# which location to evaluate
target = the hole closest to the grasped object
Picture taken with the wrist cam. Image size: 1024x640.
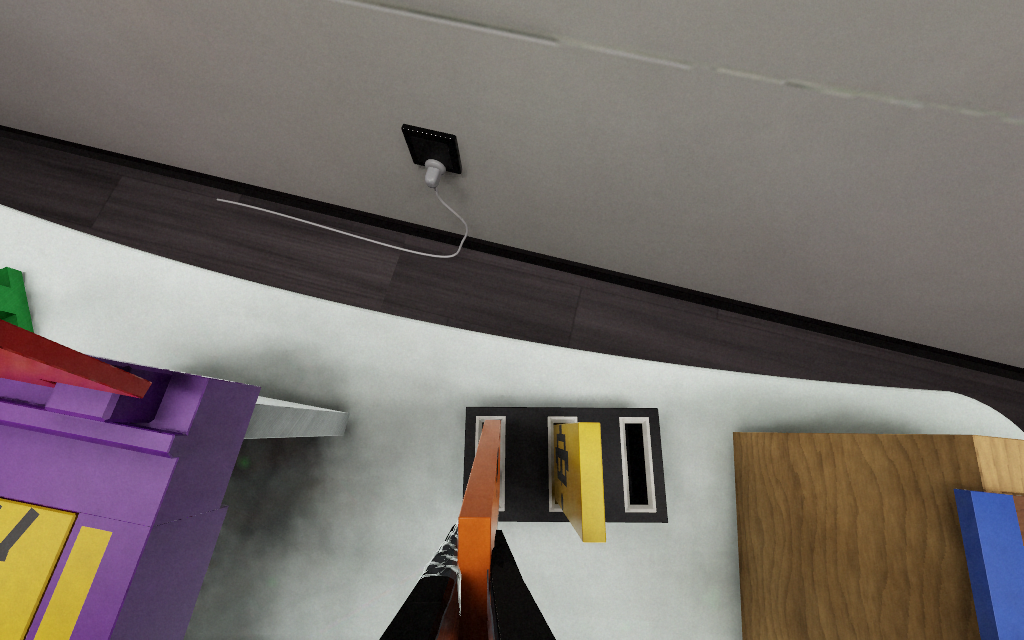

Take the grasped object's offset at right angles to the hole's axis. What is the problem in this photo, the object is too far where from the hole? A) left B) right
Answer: B

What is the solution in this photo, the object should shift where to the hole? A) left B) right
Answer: A

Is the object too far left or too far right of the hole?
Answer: right

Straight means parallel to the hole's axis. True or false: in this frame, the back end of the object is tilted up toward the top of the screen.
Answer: False

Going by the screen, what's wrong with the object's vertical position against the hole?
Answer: It's high

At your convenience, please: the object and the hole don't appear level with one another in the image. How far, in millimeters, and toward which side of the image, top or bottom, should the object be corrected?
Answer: Toward the bottom, 2.2 mm
